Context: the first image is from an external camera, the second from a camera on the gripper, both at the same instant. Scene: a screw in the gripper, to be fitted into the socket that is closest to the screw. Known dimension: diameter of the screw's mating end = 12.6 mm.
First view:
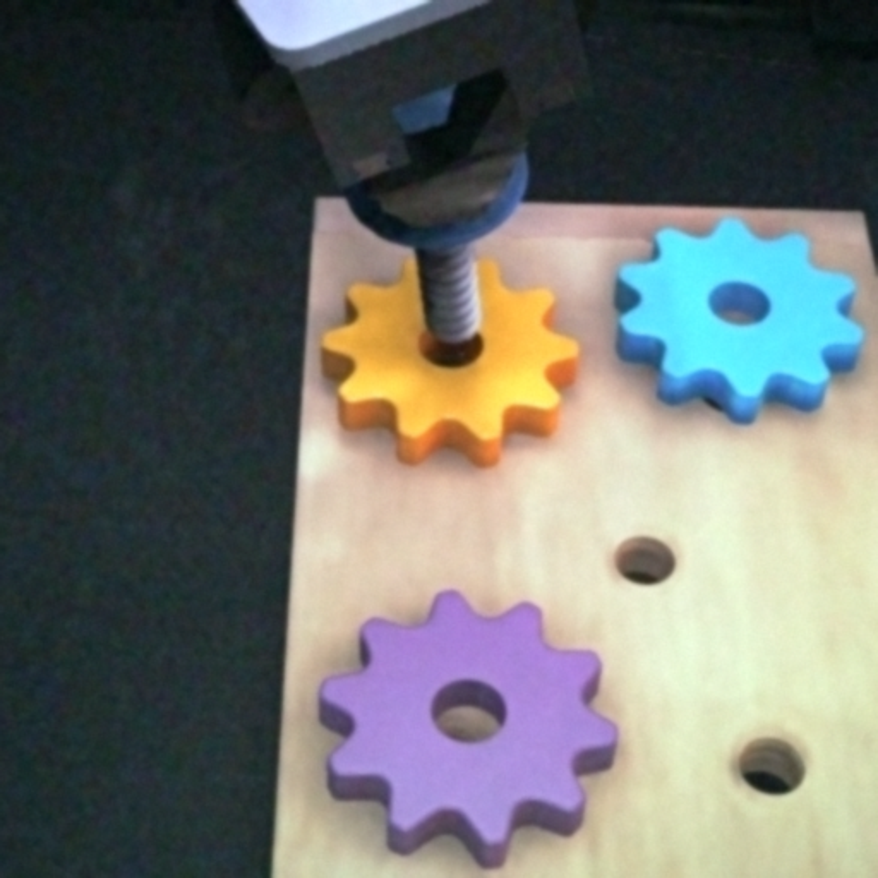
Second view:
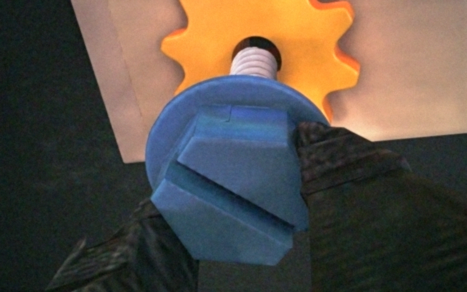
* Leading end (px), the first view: (452, 323)
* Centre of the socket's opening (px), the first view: (450, 343)
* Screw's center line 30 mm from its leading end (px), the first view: (440, 231)
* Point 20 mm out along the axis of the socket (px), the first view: (454, 273)
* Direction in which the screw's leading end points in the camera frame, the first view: [0.08, 0.54, 0.84]
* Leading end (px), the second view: (252, 67)
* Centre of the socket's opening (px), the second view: (256, 61)
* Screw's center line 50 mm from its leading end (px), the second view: (238, 175)
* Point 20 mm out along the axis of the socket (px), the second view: (238, 85)
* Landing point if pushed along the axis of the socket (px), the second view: (257, 60)
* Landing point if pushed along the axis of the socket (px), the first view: (451, 345)

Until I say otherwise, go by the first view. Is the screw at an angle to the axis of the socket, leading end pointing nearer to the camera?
No

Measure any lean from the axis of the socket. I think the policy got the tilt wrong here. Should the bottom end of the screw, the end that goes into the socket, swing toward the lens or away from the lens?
toward

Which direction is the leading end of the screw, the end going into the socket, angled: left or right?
right

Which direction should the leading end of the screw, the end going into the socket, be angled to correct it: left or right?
left

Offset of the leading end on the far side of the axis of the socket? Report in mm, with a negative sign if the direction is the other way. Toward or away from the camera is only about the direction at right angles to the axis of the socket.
0
